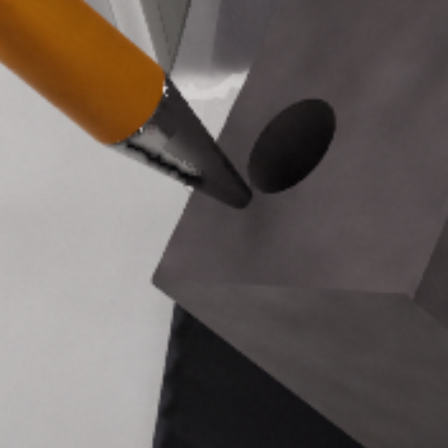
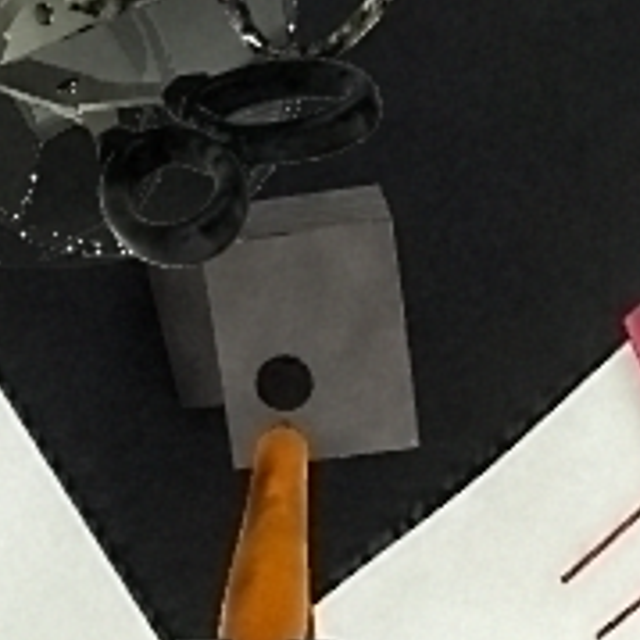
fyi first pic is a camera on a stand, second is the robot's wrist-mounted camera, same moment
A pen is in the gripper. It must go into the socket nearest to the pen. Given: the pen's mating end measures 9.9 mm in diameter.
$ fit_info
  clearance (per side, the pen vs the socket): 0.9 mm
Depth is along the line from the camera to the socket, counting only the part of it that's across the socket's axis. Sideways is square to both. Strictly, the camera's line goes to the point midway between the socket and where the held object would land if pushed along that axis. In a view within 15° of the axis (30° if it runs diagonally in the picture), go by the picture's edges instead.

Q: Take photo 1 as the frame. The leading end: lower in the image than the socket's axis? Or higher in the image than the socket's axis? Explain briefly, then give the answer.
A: Leading end at (244, 200), socket at (291, 145)
Gap along the axis ≈ 1.8 mm
Pushed straight in, it lands at (255, 209)
Its miss has a component of 71.9 px down in the image
Scale that way ≈ 9.59 px/mm
Offset = 71.9 / 9.59 = 7.5 mm
Answer: lower

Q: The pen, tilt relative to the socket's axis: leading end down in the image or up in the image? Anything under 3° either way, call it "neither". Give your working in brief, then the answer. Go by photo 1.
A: Leading end at (244, 200)
30 mm back along its center line: (47, 37)
If it were straight, that would be at (47, 39)
The difference has a component of 1.9 px up in the image
At about 10.3 px/mm, that's 1.9 / 10.3 = 0.2 mm
Its rear end leans asin(0.2 / 30) = 0° that way
Answer: neither

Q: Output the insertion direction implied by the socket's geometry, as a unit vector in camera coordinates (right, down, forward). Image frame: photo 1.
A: [0.67, 0.54, 0.50]

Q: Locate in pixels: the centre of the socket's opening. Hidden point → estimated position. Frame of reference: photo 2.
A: (284, 383)

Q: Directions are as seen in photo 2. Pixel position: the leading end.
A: (284, 423)

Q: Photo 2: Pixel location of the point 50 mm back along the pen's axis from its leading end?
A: (277, 510)

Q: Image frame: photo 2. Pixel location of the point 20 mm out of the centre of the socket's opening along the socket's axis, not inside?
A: (282, 412)

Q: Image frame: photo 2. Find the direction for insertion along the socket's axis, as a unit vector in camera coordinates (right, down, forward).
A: [0.22, -0.30, 0.93]

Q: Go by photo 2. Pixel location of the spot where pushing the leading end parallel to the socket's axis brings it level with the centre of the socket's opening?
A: (285, 421)
